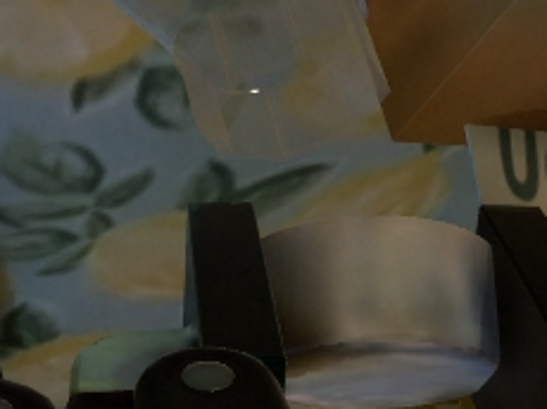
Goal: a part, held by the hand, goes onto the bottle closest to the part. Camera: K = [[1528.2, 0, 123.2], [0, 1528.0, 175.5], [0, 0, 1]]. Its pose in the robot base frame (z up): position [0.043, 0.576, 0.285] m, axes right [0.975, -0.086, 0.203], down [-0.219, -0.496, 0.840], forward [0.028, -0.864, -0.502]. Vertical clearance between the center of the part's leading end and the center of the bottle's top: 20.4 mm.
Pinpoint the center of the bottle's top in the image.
(293, 109)

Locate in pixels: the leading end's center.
(364, 256)

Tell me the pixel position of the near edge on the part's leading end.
(347, 211)

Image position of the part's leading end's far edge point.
(378, 295)

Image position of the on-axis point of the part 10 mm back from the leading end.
(368, 344)

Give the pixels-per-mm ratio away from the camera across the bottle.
4.4

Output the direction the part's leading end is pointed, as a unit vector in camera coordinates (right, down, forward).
[0.01, -0.93, 0.38]

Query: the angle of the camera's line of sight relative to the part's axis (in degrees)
71°

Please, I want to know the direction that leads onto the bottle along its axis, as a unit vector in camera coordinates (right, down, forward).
[-0.20, -0.84, 0.50]

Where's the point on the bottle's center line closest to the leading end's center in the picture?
(341, 261)

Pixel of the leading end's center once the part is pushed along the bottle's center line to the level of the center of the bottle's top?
(314, 105)

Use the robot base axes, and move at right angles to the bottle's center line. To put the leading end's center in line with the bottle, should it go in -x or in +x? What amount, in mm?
-x, 3 mm

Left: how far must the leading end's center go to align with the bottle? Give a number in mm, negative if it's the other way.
2

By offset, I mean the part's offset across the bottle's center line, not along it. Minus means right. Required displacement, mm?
2 mm

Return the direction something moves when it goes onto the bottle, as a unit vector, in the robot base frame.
[0.00, 0.00, -1.00]

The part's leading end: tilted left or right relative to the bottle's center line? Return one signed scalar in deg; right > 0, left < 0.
14

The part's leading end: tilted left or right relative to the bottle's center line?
Right

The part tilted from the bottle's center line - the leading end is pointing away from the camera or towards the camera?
Towards

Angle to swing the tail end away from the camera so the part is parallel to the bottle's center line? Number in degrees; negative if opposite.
-5

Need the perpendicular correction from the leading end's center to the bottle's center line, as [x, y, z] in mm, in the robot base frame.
[-2.6, 0.1, 0.0]

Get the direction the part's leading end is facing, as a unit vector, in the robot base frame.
[0.22, 0.13, -0.97]
